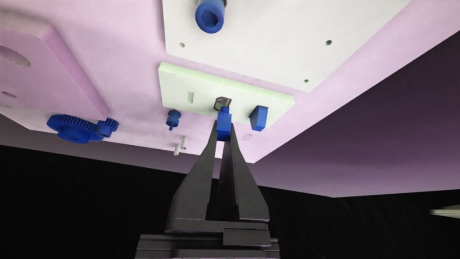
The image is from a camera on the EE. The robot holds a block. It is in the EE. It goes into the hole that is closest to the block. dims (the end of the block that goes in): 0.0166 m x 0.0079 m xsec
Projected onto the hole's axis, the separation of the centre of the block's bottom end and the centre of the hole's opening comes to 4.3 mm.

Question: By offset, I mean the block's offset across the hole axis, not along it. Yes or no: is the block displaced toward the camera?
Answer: No

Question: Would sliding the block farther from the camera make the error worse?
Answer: Yes
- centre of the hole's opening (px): [221, 104]
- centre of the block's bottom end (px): [223, 111]
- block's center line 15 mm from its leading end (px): [222, 125]
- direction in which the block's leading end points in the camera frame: [0.04, -0.87, 0.49]
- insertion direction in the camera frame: [0.07, -0.88, 0.47]
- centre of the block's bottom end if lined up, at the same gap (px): [221, 108]
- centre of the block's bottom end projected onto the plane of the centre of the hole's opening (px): [224, 108]
